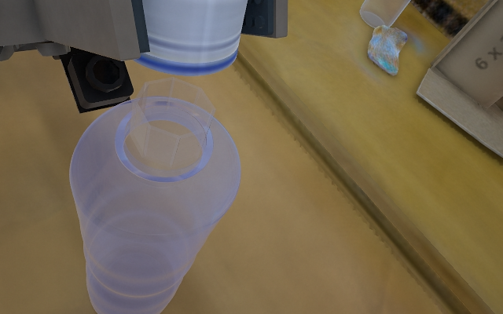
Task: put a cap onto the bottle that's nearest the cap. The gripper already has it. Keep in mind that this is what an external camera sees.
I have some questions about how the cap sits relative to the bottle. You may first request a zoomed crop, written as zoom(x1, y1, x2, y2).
zoom(40, 0, 260, 220)
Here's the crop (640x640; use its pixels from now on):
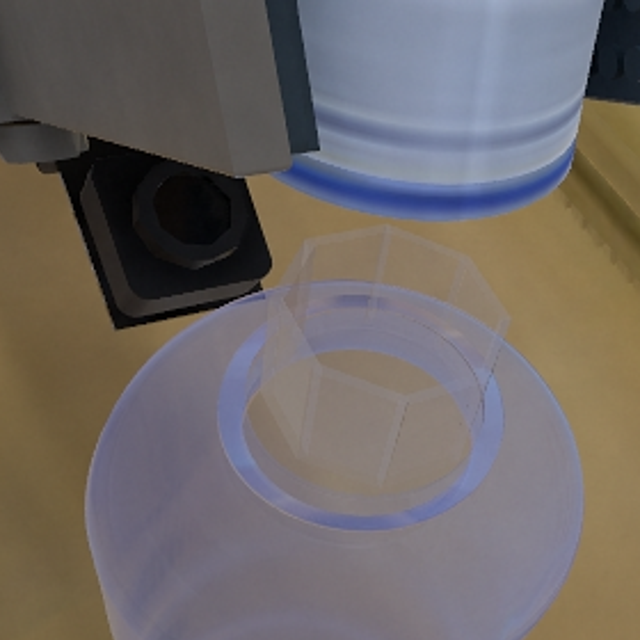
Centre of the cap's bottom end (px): (402, 123)
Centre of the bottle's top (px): (397, 308)
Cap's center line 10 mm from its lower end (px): (411, 22)
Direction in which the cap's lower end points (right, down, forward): [-0.23, 0.68, 0.69]
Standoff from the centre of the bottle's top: 26 mm
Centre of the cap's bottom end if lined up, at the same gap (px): (440, 133)
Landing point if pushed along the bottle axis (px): (365, 302)

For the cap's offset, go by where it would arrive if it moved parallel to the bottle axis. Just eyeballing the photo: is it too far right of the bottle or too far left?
It's too far left.

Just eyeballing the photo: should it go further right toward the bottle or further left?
It should go further right.

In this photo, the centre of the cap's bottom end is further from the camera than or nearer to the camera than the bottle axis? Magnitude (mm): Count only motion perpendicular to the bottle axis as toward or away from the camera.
0 mm

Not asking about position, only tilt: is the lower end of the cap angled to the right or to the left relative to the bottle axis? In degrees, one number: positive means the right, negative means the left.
6

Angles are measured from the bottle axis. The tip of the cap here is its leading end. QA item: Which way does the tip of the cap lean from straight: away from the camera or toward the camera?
The tip leans 8° toward the camera.

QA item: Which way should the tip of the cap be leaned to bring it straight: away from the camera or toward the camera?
The tip should be leaned 8° away from the camera.
